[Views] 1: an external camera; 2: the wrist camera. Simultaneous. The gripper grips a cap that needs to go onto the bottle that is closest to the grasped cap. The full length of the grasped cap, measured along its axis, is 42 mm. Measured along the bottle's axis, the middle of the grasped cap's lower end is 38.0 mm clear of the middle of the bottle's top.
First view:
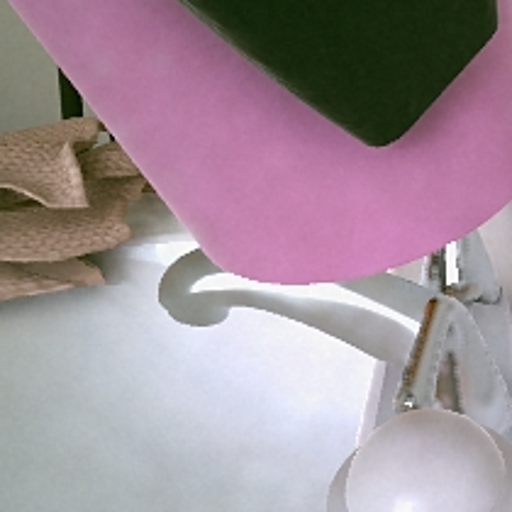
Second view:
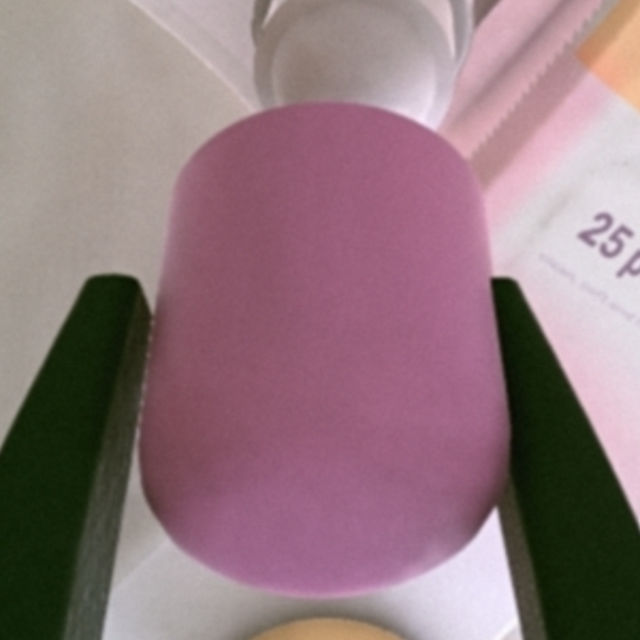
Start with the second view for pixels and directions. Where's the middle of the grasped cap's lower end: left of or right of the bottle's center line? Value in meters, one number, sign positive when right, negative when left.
-0.0003
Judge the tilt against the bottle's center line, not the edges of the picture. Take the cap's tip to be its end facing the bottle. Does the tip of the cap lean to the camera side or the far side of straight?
It leans to the camera side, by 16°.
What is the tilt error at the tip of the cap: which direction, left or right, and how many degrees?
Left, 6°
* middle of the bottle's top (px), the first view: (419, 430)
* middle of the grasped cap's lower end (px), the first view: (373, 169)
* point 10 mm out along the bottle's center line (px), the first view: (410, 376)
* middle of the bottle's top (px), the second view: (350, 102)
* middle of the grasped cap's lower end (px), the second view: (329, 224)
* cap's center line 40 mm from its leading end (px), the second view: (326, 519)
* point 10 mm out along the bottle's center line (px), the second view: (346, 129)
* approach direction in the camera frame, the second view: [-0.03, -0.43, 0.90]
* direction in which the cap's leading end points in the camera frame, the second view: [-0.07, -0.67, 0.74]
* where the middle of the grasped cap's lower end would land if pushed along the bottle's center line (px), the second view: (348, 103)
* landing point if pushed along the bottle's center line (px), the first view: (417, 429)
